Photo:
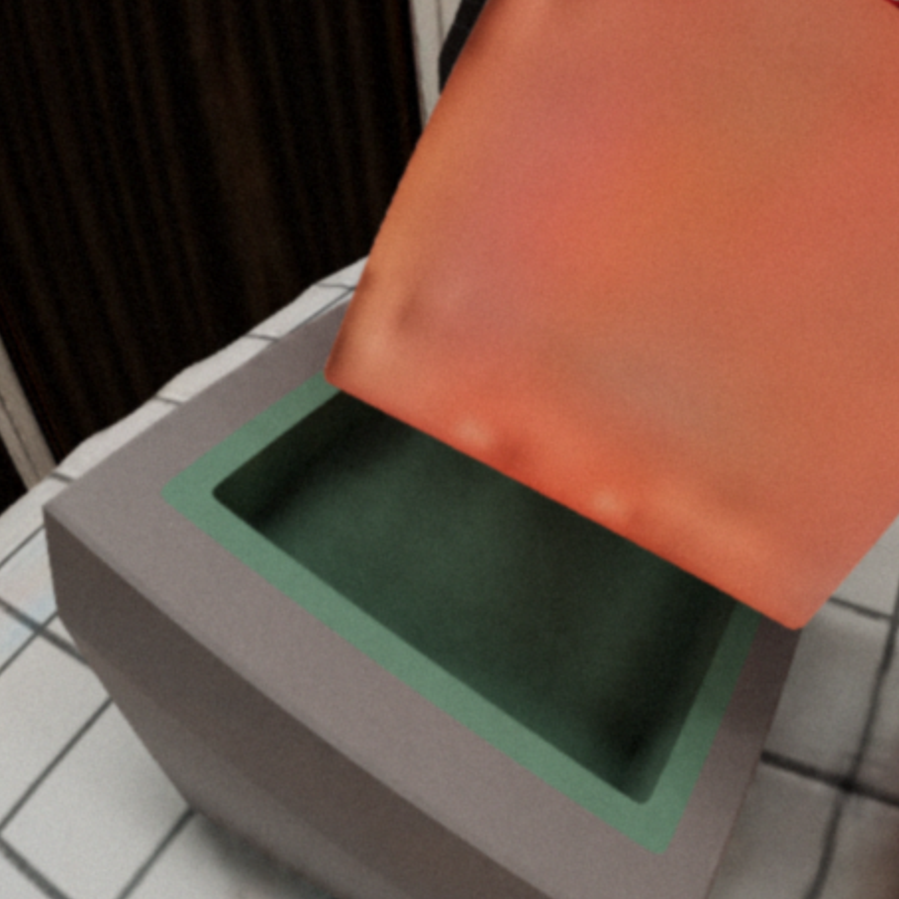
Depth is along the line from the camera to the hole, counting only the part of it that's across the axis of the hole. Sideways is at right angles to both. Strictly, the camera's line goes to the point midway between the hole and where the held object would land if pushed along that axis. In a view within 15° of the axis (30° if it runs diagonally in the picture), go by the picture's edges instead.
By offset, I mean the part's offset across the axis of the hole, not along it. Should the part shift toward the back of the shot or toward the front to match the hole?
Toward the front

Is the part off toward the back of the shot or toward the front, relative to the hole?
Toward the back

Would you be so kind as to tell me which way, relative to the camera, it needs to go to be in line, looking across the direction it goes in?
Toward the camera

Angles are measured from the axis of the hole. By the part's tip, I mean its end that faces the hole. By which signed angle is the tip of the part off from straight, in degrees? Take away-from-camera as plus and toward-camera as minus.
-14°

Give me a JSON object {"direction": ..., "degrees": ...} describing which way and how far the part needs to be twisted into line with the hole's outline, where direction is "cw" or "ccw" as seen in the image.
{"direction": "cw", "degrees": 11}

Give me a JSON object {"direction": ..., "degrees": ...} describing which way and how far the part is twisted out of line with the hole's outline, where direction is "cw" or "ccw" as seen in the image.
{"direction": "ccw", "degrees": 11}
